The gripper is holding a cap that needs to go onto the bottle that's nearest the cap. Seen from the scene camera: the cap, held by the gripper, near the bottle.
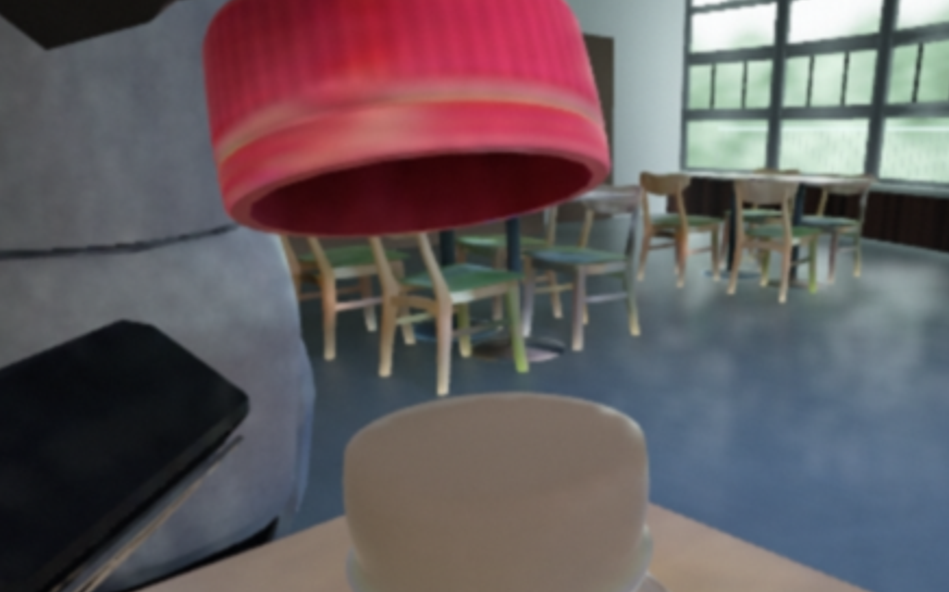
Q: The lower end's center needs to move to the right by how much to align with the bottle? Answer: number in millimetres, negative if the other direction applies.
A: 6

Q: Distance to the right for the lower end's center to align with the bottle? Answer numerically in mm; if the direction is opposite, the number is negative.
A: 6

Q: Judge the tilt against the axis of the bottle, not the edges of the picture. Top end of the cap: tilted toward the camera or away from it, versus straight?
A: Away

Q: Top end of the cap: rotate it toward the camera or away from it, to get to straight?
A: Toward

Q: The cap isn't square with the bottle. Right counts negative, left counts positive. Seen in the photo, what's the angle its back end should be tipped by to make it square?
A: -6.9°

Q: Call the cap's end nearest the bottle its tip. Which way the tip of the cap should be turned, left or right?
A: It should be turned to the left.

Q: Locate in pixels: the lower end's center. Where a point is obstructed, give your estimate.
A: [430, 200]

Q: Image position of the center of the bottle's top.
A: [499, 438]

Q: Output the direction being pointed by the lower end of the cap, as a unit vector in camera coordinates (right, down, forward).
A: [0.16, 0.98, 0.10]

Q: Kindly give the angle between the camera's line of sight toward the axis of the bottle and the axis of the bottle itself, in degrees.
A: 68.5 degrees

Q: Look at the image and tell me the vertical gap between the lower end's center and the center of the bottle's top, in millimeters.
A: 29 mm

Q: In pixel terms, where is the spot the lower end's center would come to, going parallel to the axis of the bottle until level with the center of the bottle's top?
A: [447, 441]

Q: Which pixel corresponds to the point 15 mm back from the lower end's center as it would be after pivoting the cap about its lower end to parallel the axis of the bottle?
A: [419, 53]
